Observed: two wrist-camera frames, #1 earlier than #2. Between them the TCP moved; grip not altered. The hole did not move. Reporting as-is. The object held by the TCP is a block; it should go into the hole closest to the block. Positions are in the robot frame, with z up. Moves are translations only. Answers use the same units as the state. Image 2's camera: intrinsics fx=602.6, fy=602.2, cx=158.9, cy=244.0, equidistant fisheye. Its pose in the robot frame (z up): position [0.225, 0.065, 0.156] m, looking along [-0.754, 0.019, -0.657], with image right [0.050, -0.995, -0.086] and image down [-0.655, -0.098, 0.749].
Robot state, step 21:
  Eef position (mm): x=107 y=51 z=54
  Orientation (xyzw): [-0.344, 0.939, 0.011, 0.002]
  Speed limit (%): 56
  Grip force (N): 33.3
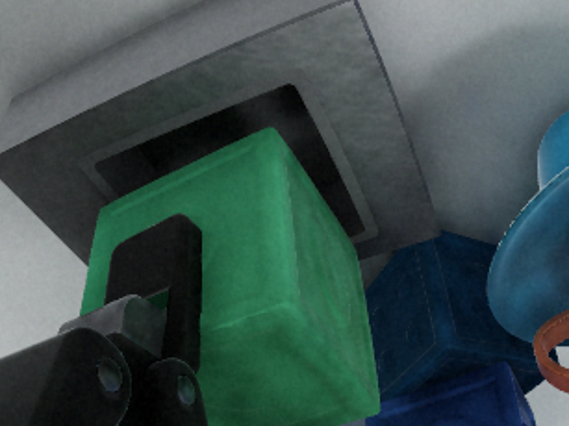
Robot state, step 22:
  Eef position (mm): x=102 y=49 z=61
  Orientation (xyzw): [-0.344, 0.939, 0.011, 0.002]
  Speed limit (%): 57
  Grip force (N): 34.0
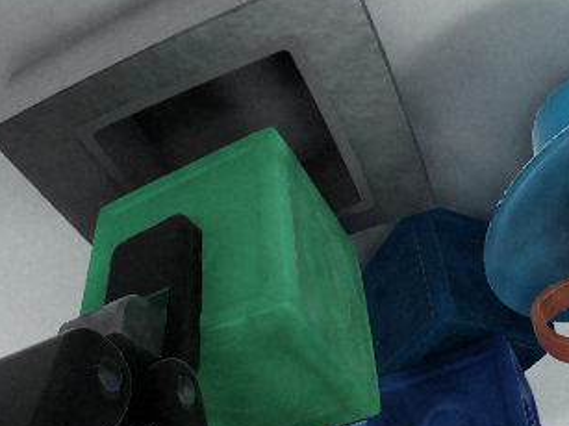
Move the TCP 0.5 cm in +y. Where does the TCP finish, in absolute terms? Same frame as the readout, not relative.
x=102 y=54 z=61
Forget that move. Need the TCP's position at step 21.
x=107 y=51 z=54
